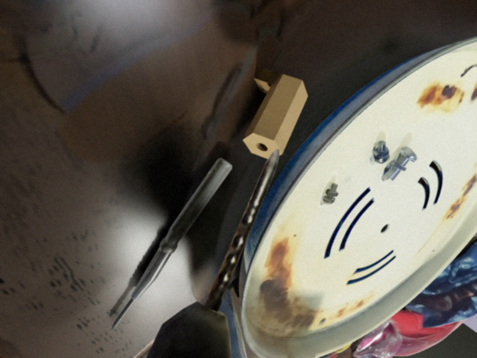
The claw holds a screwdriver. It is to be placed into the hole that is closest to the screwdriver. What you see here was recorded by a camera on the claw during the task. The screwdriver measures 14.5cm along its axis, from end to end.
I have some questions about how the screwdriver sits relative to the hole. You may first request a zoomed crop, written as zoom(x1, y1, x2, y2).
zoom(180, 90, 320, 230)
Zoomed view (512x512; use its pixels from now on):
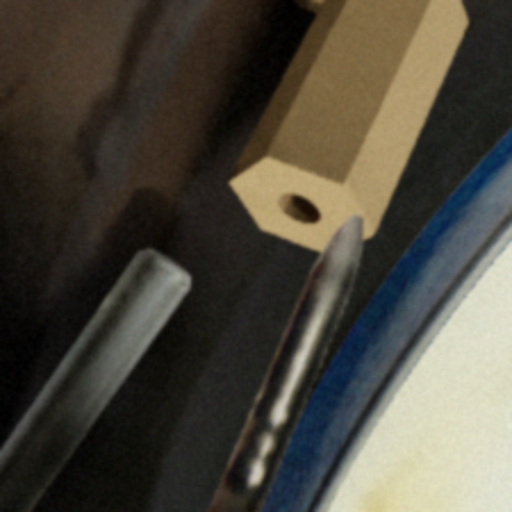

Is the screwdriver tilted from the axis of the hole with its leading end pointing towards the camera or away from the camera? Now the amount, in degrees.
0.1° towards

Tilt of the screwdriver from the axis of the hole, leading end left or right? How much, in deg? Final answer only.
1.0° left

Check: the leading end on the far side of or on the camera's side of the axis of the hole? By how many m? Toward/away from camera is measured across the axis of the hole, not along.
0.009 m to the camera's side

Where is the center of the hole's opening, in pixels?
(299,208)

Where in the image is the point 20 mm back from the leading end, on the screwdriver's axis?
(278,400)

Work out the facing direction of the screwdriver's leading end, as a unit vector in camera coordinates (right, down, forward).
[0.40, -0.84, 0.37]

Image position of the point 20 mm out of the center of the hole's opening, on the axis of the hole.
(221,367)

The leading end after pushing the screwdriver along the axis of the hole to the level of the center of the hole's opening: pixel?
(371,186)

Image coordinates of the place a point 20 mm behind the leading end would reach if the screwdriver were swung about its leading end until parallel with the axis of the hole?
(274,398)
